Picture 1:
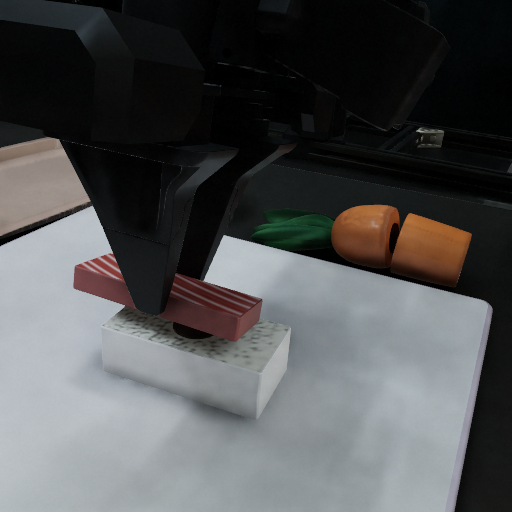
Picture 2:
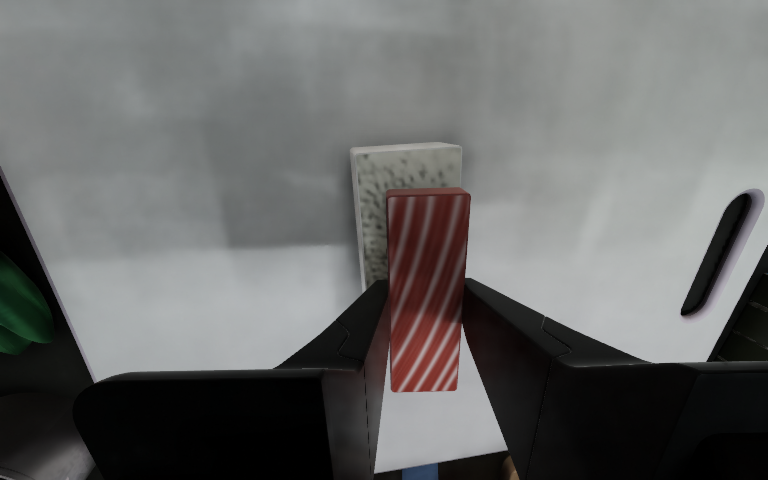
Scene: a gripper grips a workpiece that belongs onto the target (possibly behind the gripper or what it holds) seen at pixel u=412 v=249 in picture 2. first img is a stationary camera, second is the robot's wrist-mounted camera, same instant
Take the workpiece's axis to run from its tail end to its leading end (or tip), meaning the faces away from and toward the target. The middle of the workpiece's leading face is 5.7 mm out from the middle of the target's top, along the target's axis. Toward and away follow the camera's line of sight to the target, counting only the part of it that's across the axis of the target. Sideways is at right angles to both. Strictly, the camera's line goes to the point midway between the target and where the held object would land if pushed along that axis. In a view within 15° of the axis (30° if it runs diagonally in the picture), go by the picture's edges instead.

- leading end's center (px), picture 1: (165, 306)
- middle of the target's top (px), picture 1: (197, 324)
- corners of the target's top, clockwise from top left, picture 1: (98, 324), (146, 286), (292, 324), (261, 372)
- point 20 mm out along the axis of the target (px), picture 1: (198, 282)
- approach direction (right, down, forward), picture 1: [-0.07, 0.90, 0.43]
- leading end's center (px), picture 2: (422, 289)
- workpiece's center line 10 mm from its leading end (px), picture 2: (425, 304)
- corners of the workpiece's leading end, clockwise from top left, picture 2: (385, 188), (462, 186), (451, 370), (390, 371)
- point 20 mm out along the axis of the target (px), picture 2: (429, 274)
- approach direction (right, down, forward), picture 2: [-0.17, -0.36, 0.92]
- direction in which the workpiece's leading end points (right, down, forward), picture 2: [0.00, -0.34, 0.94]
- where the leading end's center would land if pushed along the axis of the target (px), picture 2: (417, 282)
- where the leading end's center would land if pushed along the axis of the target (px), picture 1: (165, 318)
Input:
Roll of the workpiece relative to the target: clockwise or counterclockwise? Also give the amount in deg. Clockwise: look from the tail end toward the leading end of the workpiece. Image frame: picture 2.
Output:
clockwise, 1°
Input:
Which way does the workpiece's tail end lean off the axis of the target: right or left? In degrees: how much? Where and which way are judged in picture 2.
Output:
left, 7°
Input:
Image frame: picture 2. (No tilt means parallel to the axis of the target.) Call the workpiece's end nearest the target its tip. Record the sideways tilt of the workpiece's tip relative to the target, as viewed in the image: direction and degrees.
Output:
Right, 7°
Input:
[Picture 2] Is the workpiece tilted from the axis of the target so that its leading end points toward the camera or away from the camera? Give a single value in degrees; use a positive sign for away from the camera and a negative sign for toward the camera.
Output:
+6
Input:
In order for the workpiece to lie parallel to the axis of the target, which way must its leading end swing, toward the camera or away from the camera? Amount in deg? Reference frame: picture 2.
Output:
toward, 6°
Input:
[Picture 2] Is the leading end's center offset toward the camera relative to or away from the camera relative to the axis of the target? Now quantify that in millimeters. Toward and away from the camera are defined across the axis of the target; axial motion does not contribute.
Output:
away, 13 mm
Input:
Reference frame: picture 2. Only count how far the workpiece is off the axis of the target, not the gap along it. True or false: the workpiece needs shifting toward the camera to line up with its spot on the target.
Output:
True
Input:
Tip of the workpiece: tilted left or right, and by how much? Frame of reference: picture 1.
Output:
Left by 6°
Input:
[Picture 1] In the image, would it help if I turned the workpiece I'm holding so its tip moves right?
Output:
Yes
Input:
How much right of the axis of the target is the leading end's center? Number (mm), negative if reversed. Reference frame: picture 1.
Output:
-13
